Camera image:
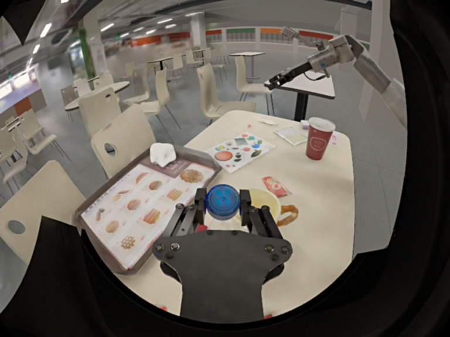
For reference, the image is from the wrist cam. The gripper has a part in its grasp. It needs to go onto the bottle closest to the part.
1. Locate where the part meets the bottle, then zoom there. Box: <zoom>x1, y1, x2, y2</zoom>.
<zoom>170, 160, 270, 260</zoom>
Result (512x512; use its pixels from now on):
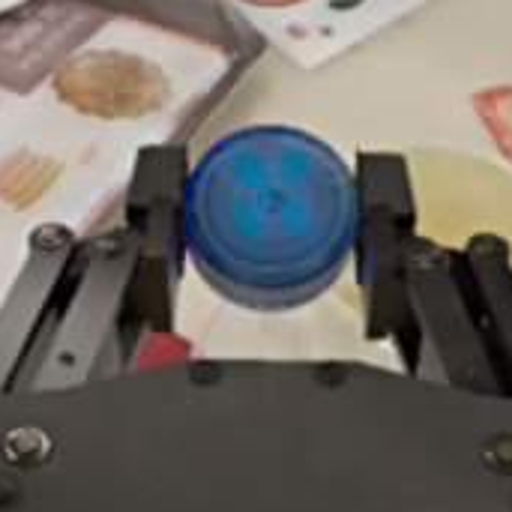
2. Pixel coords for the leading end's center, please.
(269, 233)
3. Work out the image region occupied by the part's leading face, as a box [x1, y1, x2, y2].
[186, 158, 351, 312]
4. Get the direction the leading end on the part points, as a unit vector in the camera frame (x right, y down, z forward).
[-0.04, 0.51, 0.86]
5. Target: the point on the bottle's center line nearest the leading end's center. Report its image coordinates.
(320, 239)
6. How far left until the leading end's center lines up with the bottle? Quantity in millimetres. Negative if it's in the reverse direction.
-9.6
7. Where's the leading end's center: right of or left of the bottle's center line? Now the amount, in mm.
Left, 9.6 mm
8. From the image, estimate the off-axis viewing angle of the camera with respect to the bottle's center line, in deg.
36 deg
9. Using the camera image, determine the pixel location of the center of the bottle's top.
(321, 278)
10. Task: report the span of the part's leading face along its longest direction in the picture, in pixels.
166 px
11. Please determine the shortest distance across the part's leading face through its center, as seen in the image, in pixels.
155 px
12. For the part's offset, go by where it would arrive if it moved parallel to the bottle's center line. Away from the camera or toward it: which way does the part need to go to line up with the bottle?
toward
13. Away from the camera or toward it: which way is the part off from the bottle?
away
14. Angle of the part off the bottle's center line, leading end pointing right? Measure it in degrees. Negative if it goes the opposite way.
-4
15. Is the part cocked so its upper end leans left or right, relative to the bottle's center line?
Right
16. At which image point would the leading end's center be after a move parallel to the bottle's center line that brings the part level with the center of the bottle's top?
(272, 271)
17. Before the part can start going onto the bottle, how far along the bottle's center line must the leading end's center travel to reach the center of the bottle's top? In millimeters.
12.3 mm
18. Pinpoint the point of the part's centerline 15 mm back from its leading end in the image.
(271, 204)
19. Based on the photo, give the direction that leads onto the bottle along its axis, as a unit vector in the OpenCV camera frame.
[0.04, 0.77, 0.64]
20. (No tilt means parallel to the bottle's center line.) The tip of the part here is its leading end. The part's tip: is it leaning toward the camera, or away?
away
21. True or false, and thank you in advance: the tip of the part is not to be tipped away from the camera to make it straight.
True
